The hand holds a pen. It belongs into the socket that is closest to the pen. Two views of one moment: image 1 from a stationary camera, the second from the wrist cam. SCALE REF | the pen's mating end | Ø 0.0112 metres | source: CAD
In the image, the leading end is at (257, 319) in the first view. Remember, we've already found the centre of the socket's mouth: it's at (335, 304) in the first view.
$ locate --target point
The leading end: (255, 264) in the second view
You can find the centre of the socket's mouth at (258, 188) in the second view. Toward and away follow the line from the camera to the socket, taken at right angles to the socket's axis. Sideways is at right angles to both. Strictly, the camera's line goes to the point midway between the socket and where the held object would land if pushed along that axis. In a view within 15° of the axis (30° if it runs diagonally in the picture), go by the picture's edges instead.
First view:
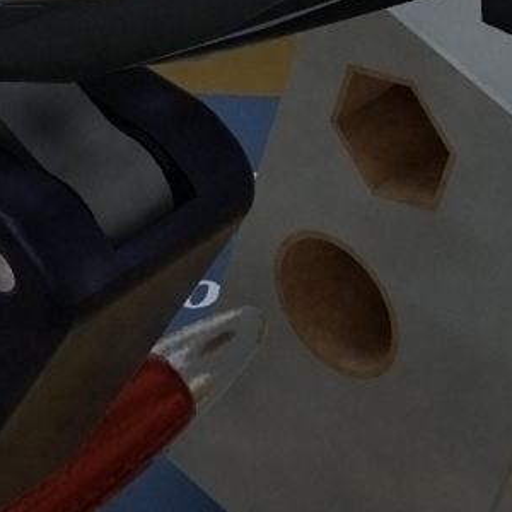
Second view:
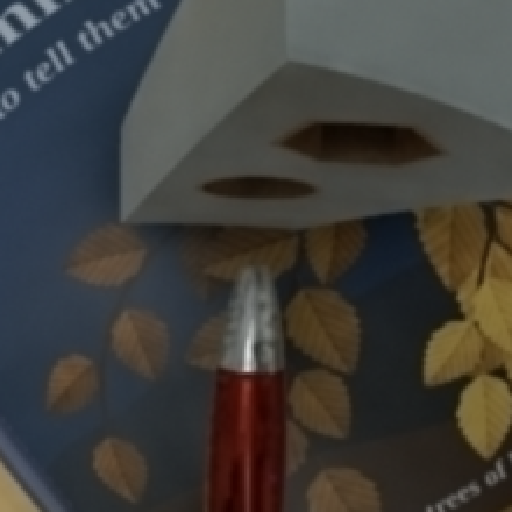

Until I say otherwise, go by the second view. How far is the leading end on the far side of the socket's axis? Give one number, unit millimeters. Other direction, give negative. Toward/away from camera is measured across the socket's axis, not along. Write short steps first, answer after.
The second view: leading end at (255, 264), socket at (258, 188)
The first view: leading end at (257, 319), socket at (335, 304)
Let g be the gap along the axis, d the offset away from the second view's camera, and s the offset to the right in the second view
s ≈ -0.4 mm
In the second view it looks 11.1 mm out along the axis: 0.98 g + 0.2 d = 11.1
In the first view it looks -3.6 mm across the axis (down is positive): 0.71 d + 0.71 s = -3.6
Solving: g = 12.3 mm, d = -4.7 mm
Final answer: -4.7
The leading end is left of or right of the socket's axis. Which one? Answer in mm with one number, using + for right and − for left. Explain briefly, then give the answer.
Leading end at (255, 264), socket at (258, 188)
Gap along the axis ≈ 12.3 mm
Pushed straight in, it lands at (256, 182)
Its miss has a component of 2.7 px left
Scale that way ≈ 6.93 px/mm
Offset = 2.7 / 6.93 = 0.4 mm
Final answer: -0.4
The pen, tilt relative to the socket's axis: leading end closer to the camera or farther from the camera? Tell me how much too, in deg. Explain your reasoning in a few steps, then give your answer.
If it were straight, the pen would be seen about 87° from end-on
It's seen about 91° from end-on
Its tail end leans 91 - 87 = 4° farther from the camera, so its leading end points closer to the camera
Final answer: closer, 4 degrees
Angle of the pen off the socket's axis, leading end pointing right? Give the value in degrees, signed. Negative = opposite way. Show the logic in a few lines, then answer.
Leading end at (255, 264)
30 mm back along its center line: (246, 457)
If it were straight, that would be at (252, 463)
The difference has a component of 5.4 px left
At about 6.38 px/mm, that's 5.4 / 6.38 = 0.8 mm
Its tail end leans asin(0.8 / 30) = 2° that way, so its leading end points right
Final answer: 2
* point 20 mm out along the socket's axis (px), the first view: (215, 386)
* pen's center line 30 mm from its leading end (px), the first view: (68, 460)
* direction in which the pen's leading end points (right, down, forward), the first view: [0.69, -0.52, 0.50]
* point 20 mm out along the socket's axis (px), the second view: (257, 316)
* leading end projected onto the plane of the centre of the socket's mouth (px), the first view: (331, 269)
